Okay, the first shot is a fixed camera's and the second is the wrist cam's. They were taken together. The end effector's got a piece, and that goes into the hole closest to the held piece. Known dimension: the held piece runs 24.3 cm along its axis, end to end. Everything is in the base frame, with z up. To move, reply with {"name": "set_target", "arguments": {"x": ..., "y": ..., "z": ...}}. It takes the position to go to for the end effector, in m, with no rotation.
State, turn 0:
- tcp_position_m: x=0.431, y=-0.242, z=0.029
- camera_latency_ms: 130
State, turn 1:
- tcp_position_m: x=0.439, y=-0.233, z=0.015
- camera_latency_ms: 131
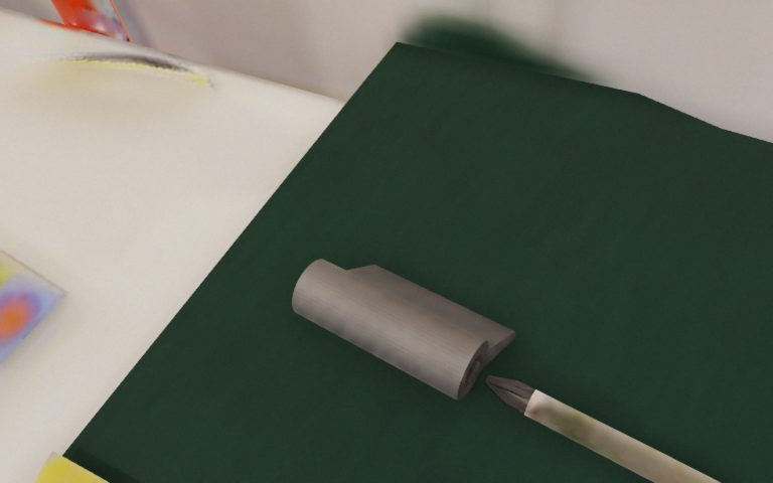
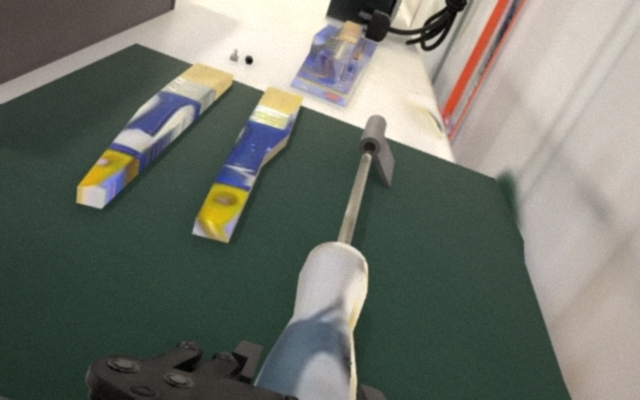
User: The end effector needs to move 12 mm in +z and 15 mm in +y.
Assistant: {"name": "set_target", "arguments": {"x": 0.439, "y": -0.218, "z": 0.027}}

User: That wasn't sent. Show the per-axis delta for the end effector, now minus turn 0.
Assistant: x=0.008, y=0.009, z=-0.014
